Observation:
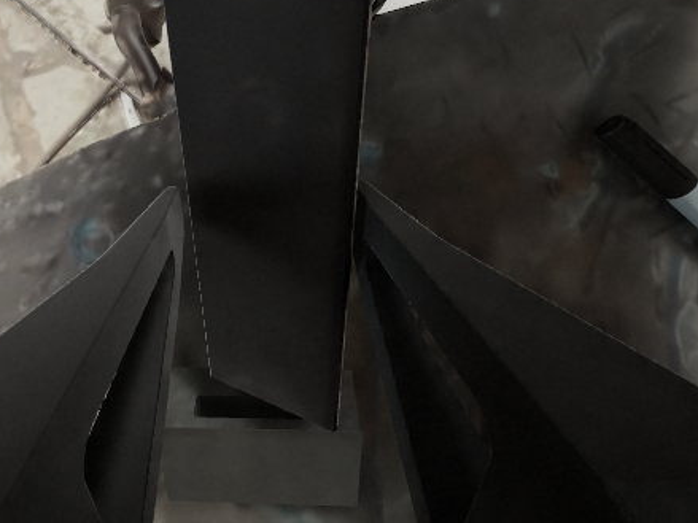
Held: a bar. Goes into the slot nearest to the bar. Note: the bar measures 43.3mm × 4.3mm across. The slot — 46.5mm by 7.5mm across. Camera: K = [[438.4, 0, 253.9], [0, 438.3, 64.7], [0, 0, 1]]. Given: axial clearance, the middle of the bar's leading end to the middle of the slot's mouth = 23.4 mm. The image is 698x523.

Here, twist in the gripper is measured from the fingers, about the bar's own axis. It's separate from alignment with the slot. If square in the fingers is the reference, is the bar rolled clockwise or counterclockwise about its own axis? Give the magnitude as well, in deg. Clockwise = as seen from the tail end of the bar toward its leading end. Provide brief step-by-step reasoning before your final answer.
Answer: Across its leading end, its midline runs from (212, 370) to (337, 427)
Square in the fingers, that would run from (204, 401) to (337, 393)
So it's rolled about 25° clockwise
=> clockwise, 25°
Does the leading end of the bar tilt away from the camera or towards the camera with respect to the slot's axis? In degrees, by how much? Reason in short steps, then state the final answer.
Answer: Leading end at (271, 397)
50 mm back along its center line: (268, 295)
If it were straight, that would be at (266, 280)
The difference has a component of 14.7 px towards the camera
At about 2.96 px/mm, that's 14.7 / 2.96 = 5.0 mm
Its tail end leans asin(5.0 / 50) = 6° that way, so its leading end points away from the camera
=> away, 6°
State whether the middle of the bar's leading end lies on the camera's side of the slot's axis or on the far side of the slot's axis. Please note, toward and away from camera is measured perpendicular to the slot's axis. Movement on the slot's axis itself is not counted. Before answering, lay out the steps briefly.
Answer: Leading end at (271, 397), slot at (257, 407)
Gap along the axis ≈ 23.4 mm
Pushed straight in, it lands at (273, 443)
Its miss has a component of 36.9 px towards the camera
Scale that way ≈ 3.14 px/mm
Offset = 36.9 / 3.14 = 11.8 mm
=> camera's side
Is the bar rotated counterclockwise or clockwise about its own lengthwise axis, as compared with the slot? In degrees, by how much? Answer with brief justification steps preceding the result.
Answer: Across its leading end, its midline runs from (212, 370) to (337, 427)
Matched to the slot, that would run from (205, 395) to (338, 399)
So it's rolled about 21° clockwise
=> clockwise, 21°
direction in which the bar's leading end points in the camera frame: [0.03, 0.90, 0.44]
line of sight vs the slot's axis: 31°
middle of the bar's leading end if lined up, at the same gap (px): (254, 362)
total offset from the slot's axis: 12.7 mm
